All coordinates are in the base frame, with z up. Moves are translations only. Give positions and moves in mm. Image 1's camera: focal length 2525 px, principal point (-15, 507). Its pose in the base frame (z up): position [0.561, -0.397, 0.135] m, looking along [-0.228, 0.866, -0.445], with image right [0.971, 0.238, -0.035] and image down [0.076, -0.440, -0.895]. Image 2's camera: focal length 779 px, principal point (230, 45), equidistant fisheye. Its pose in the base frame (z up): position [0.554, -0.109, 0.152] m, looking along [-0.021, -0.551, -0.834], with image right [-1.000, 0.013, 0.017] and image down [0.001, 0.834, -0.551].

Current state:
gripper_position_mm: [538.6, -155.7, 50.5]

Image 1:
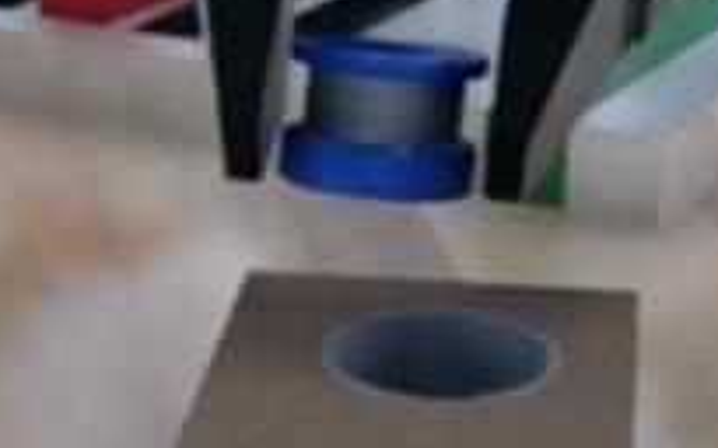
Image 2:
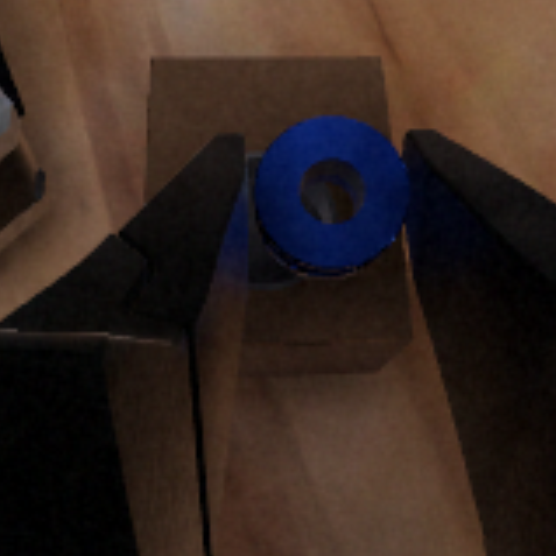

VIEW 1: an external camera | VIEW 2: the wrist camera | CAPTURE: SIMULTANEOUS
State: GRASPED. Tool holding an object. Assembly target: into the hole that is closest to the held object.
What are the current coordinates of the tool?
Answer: [538.6, -155.7, 50.5]
